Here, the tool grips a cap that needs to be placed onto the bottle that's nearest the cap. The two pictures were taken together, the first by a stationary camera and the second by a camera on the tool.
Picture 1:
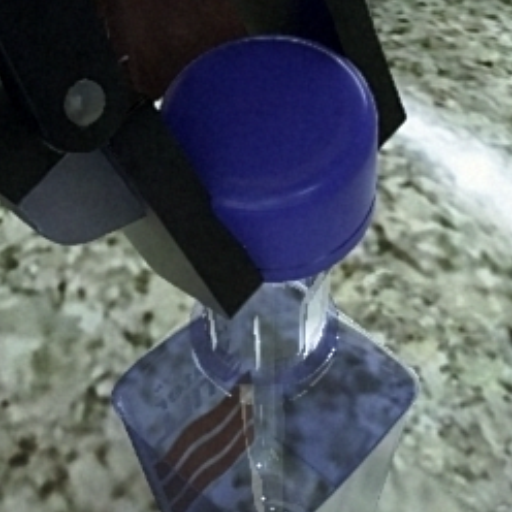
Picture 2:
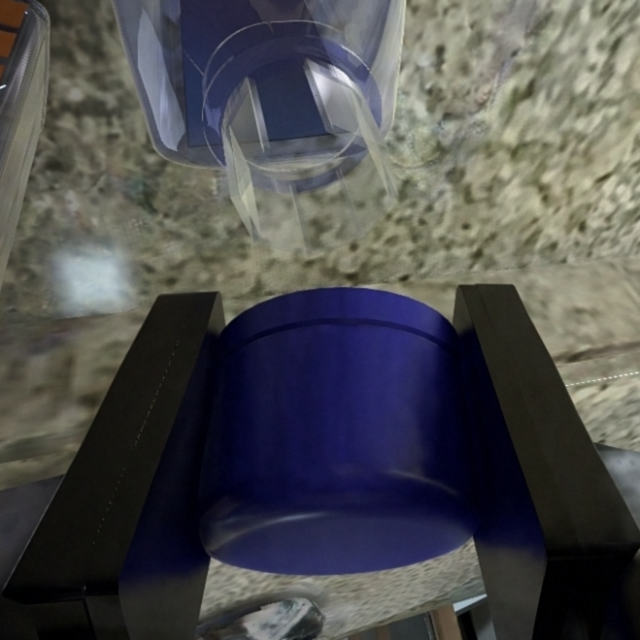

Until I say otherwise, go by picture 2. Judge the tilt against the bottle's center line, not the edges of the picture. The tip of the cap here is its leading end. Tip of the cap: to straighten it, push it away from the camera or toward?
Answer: Away

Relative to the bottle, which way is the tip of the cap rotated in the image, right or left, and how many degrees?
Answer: Right, 12.5 degrees

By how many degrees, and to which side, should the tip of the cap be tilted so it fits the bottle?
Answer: 12.5° to the left

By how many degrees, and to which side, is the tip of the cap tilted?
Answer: 12.5° to the right

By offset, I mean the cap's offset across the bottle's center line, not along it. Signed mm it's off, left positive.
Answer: 3.3 mm

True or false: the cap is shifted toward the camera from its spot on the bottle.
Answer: False

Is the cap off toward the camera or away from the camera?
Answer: away from the camera

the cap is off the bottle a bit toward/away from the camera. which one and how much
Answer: away, 5.3 mm
